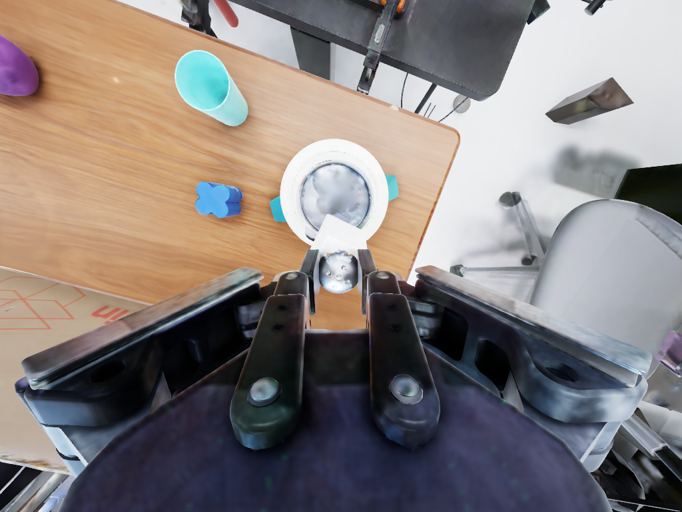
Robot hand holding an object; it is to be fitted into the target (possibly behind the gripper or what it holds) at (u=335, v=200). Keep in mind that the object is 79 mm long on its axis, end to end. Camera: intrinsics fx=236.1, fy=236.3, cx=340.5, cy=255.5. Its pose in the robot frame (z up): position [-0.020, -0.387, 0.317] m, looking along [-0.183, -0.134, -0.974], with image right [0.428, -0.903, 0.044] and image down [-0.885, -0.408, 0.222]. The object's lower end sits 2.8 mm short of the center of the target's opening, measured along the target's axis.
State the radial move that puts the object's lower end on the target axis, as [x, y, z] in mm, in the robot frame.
[29.0, 15.3, 0.0]
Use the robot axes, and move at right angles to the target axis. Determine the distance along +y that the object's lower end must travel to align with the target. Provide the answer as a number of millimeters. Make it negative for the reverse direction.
15.3
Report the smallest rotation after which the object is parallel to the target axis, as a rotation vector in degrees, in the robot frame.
[-2, 7, 0]
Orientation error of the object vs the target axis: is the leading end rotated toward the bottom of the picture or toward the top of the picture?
up
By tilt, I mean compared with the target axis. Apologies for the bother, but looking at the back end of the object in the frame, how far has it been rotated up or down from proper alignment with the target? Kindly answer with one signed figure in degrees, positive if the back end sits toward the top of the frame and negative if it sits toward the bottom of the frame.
-7°
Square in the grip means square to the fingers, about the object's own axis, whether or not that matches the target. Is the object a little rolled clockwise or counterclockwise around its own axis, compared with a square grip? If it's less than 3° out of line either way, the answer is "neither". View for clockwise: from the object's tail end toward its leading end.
clockwise
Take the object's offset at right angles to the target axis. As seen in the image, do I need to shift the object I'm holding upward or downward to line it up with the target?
upward
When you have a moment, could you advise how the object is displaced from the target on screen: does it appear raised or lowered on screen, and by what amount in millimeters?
Lowered, 32.8 mm
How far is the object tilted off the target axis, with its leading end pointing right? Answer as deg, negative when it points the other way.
1
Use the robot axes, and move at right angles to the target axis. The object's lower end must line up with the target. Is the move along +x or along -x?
+x
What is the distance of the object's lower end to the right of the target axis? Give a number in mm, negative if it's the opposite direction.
1.4
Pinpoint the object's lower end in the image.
x=337, y=240
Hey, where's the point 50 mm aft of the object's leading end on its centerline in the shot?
x=337, y=261
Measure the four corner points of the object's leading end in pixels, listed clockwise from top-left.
x=327, y=212, x=365, y=231, x=346, y=266, x=309, y=249
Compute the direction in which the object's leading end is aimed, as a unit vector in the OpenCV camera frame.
[-0.02, -0.33, 0.94]
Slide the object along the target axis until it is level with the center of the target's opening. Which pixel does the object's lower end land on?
x=337, y=240
